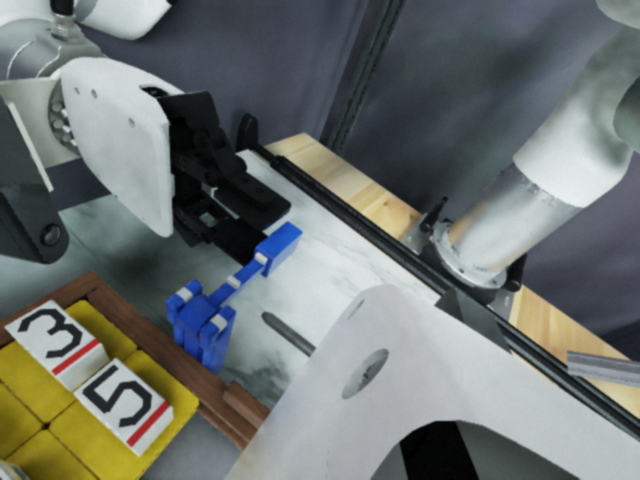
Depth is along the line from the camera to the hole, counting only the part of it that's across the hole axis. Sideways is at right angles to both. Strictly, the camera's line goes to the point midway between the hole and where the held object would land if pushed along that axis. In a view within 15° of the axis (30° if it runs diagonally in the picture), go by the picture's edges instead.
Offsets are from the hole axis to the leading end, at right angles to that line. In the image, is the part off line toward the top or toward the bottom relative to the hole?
Toward the top

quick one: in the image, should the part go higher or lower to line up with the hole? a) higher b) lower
b
